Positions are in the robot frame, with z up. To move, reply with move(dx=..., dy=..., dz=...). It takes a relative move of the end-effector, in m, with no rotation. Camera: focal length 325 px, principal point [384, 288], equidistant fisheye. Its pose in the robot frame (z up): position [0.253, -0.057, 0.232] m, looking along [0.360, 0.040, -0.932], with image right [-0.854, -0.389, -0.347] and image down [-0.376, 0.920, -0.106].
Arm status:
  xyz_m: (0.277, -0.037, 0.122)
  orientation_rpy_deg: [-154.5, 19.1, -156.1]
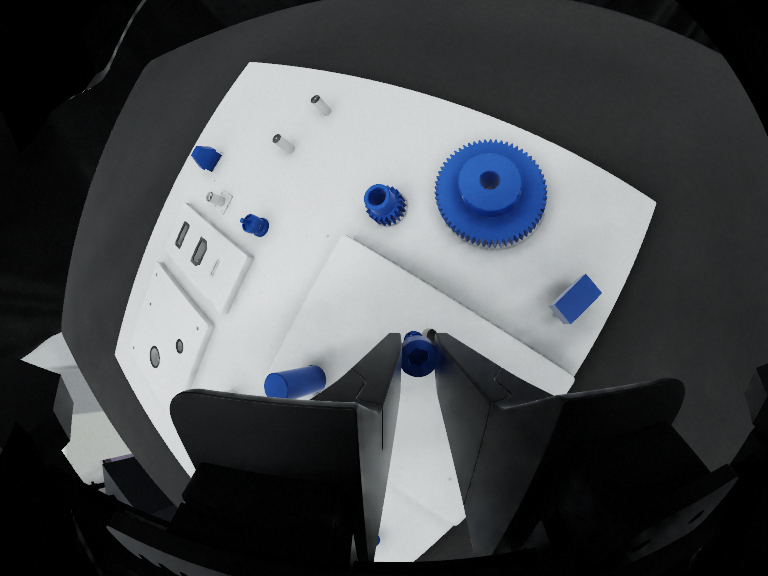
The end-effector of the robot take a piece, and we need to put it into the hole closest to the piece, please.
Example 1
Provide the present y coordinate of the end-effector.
-0.037 m

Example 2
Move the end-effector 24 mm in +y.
move(dx=0.000, dy=0.024, dz=0.000)

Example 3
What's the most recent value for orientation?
[-154.5, 19.1, -156.1]

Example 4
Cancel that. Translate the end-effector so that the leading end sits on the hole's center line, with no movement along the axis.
move(dx=0.000, dy=0.000, dz=0.000)
